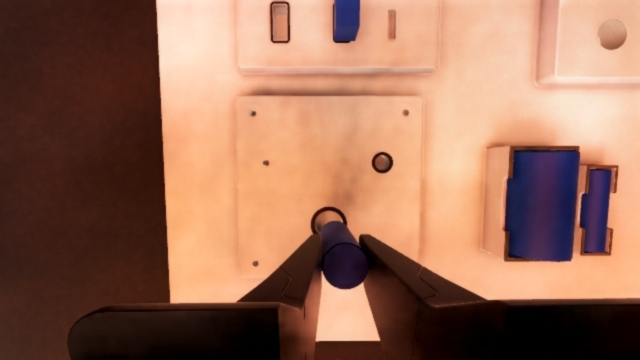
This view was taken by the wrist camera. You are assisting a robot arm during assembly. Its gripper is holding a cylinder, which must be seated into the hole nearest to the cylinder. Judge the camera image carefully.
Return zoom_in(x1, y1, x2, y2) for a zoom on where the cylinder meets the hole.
zoom_in(260, 190, 370, 300)
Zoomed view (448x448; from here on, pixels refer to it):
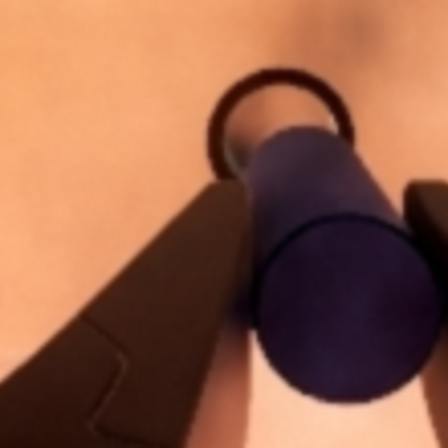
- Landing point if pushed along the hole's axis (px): [296, 151]
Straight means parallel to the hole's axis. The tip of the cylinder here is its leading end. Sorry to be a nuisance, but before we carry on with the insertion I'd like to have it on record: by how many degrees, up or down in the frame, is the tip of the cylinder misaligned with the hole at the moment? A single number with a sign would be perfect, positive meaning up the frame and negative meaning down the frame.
-4°
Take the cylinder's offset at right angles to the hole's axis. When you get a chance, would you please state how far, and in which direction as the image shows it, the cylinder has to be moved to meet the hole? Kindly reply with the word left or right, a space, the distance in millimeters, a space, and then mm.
left 2.4 mm
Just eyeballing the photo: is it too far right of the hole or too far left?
It's too far right.
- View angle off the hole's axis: 14°
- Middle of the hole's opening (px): [280, 141]
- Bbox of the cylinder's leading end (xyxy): [242, 124, 366, 248]
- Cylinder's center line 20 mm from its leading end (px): [318, 225]
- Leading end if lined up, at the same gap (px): [286, 175]
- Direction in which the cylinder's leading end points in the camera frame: [-0.02, 0.00, 1.00]
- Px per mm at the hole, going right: 6.7
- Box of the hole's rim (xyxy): [223, 84, 337, 197]
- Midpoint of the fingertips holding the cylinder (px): [313, 229]
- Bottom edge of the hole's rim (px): [280, 198]
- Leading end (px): [304, 186]
